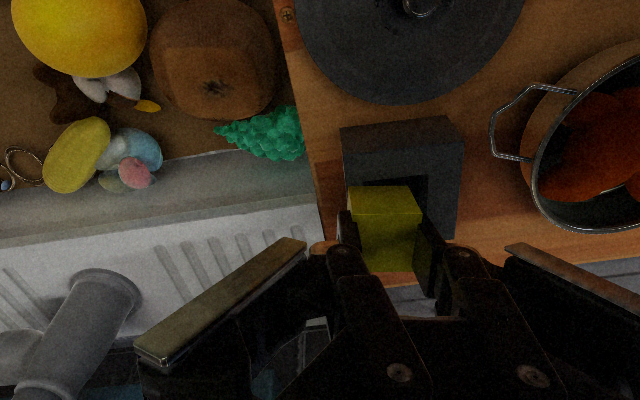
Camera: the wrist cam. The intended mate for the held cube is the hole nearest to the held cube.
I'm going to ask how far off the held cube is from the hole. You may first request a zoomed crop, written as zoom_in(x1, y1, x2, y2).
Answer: zoom_in(270, 130, 450, 310)
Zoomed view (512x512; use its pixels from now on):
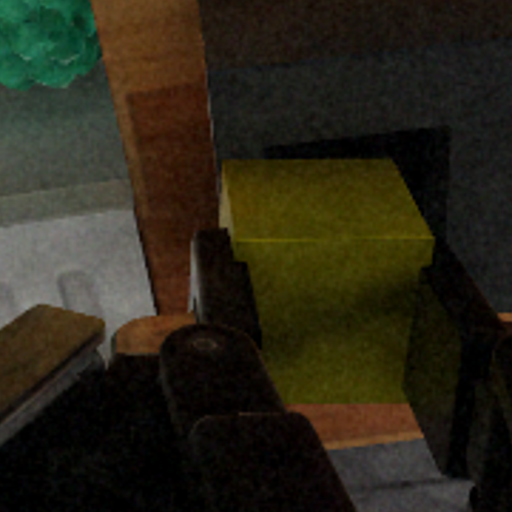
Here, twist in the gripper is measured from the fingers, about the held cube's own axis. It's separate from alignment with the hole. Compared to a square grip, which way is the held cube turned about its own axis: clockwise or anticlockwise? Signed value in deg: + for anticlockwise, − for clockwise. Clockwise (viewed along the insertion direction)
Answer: +2
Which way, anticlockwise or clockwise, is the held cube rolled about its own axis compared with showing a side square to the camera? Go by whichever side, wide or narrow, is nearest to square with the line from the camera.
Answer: Clockwise
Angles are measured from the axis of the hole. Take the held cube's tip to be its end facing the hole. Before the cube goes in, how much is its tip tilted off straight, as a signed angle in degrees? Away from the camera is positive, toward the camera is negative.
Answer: +9°
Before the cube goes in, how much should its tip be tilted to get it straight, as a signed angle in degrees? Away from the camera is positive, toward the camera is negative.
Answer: -9°
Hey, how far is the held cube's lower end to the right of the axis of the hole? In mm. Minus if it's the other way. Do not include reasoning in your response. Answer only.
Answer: -10
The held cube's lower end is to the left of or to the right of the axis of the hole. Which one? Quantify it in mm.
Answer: 10 mm left
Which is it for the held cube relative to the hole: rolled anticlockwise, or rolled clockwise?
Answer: Clockwise
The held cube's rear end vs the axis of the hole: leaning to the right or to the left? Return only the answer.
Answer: Right
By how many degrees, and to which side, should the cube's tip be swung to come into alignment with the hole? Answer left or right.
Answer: 2 degrees, right
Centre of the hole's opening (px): (357, 212)
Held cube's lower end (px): (301, 235)
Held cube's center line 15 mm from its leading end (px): (314, 279)
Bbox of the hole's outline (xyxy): [262, 125, 451, 291]
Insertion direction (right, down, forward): [-0.01, -0.58, 0.81]
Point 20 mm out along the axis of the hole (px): (379, 286)
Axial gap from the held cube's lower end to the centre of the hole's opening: 3 mm
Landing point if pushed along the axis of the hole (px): (299, 225)
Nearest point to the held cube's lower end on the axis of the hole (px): (360, 222)
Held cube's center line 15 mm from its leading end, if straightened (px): (314, 291)
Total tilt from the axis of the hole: 9 degrees
